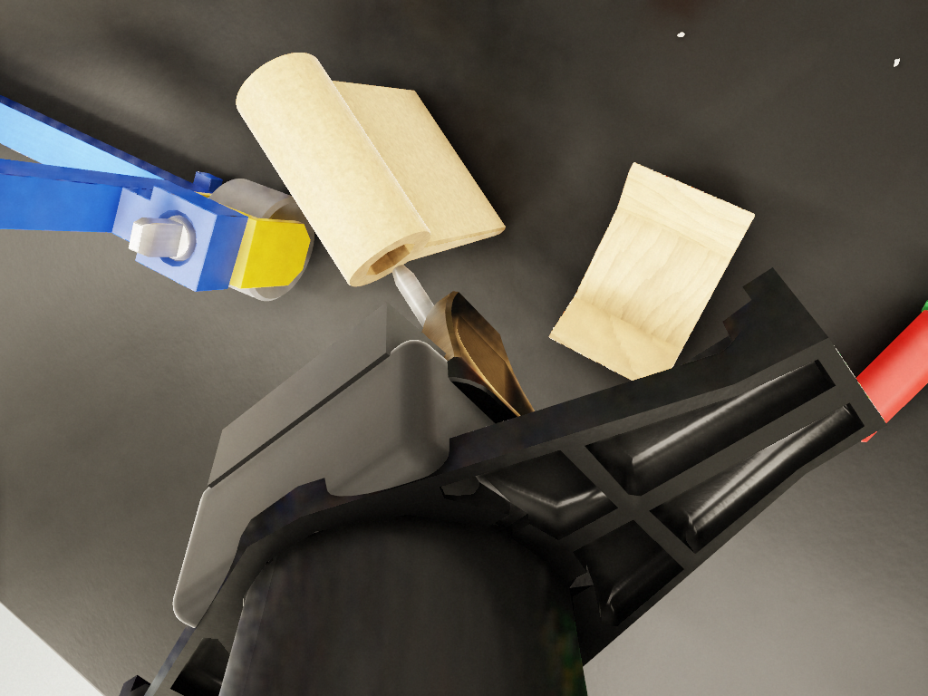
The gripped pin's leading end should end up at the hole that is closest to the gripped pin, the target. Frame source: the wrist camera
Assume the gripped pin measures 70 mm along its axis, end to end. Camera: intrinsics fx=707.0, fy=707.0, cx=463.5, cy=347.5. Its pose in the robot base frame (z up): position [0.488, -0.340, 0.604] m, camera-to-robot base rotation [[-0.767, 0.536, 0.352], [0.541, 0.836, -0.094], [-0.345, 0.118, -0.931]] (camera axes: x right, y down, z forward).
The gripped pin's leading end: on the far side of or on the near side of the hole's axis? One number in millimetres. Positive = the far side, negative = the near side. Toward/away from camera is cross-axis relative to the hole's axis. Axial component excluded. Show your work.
Leading end at x=397, y=267, hole at x=390, y=259
Gap along the axis ≈ 2.3 mm
Pushed straight in, it lands at x=393, y=261
Its miss has a component of 2.5 px to the far side
Scale that way ≈ 0.89 px/mm
Offset = 2.5 / 0.89 = 2.8 mm
So: 2.8

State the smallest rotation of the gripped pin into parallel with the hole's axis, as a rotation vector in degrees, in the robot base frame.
[-1, 0, 0]

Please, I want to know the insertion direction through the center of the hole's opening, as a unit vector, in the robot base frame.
[0.00, -1.00, 0.00]

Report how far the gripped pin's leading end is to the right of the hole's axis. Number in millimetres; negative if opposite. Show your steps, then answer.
Leading end at x=397, y=267, hole at x=390, y=259
Gap along the axis ≈ 2.3 mm
Pushed straight in, it lands at x=393, y=261
Its miss has a component of 1.3 px right
Scale that way ≈ 3.52 px/mm
Offset = 1.3 / 3.52 = 0.4 mm
So: 0.4

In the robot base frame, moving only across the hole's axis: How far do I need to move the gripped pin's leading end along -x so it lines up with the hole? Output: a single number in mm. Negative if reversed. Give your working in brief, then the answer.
Move right ≈ -0.4 mm, along [-0.93, 0.00, -0.37]
Move to the far side ≈ -2.9 mm, along [0.37, 0.00, -0.93]
x: -0.4 × -0.93 + -2.9 × 0.37 = -0.7 mm
So: 0.7

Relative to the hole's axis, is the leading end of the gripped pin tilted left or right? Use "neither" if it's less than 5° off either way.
neither

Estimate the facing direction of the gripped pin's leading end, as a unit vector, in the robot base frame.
[0.00, -1.00, -0.01]
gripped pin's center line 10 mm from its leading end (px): x=415, y=296
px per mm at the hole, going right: 3.5
